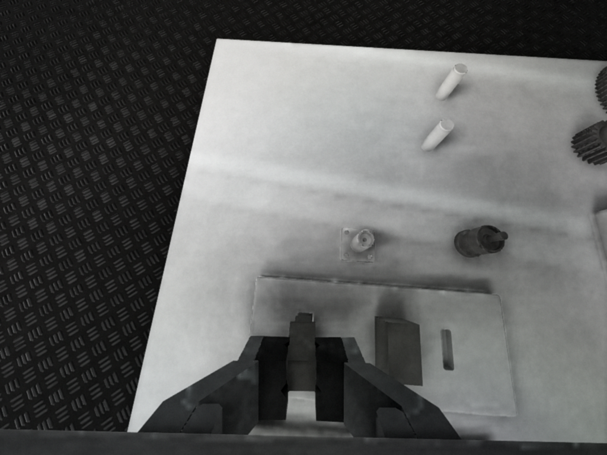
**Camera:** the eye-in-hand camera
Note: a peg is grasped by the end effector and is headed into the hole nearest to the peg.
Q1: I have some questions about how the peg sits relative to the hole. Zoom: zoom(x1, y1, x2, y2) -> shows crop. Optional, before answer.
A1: zoom(250, 270, 360, 380)
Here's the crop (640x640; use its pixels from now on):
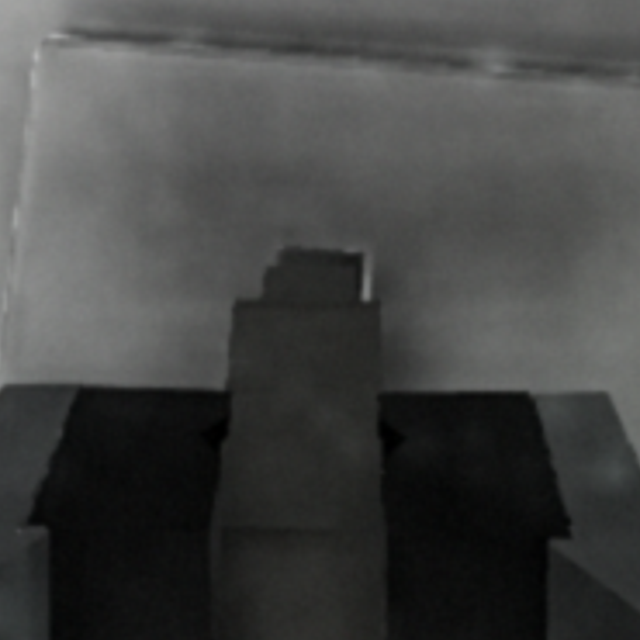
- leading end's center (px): (311, 389)
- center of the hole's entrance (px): (316, 382)
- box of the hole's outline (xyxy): [257, 244, 372, 526]
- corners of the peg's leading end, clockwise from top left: (265, 265), (356, 266), (357, 513), (266, 512)
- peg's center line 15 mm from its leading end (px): (305, 505)

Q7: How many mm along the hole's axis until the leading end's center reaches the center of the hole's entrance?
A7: Hard to tell from nearly end-on: probably 0 to 12 mm. A look from the side would help.
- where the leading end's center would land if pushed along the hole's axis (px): (311, 378)
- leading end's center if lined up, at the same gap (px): (316, 393)

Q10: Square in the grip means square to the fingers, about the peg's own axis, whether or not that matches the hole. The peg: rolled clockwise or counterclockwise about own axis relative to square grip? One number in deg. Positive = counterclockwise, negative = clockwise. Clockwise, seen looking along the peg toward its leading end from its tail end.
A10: 0

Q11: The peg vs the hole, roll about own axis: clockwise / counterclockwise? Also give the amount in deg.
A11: 4 degrees counterclockwise

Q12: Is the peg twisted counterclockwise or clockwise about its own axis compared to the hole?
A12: counterclockwise

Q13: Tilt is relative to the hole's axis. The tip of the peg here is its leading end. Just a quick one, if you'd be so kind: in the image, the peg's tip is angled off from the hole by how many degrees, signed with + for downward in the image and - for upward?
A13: -13°

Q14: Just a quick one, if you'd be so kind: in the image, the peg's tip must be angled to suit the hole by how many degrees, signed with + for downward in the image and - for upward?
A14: +13°

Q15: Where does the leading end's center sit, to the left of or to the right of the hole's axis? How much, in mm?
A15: 0 mm

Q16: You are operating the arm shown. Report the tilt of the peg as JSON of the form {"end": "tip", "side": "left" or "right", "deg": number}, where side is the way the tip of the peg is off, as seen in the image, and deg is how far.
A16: {"end": "tip", "side": "right", "deg": 2}

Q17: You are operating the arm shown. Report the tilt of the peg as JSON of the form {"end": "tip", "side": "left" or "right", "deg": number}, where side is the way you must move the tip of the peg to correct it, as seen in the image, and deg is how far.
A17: {"end": "tip", "side": "left", "deg": 2}

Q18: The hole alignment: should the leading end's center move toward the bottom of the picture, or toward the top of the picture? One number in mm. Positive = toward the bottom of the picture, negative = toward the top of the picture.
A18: 0

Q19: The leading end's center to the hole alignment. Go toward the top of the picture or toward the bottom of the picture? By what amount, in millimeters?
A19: 0 mm

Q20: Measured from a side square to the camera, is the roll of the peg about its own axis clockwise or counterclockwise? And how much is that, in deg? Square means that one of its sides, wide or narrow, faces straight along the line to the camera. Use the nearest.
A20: 3 degrees counterclockwise
